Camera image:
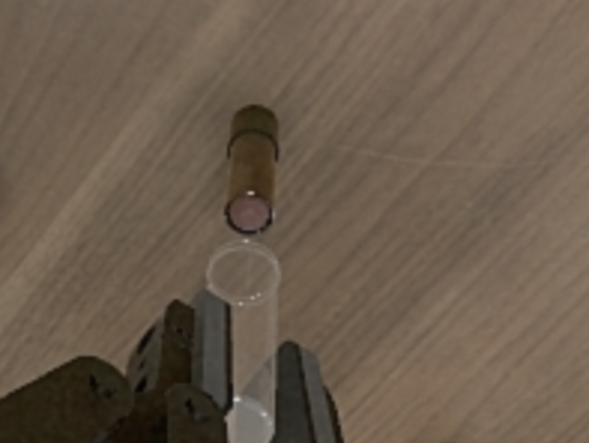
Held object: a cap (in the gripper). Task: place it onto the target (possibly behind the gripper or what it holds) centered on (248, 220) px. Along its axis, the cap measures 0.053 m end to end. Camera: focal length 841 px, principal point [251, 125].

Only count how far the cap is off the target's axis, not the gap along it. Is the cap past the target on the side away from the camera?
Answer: No

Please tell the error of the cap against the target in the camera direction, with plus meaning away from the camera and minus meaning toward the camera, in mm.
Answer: -7.0 mm

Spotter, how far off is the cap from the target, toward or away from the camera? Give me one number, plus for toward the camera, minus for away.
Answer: +7.0 mm
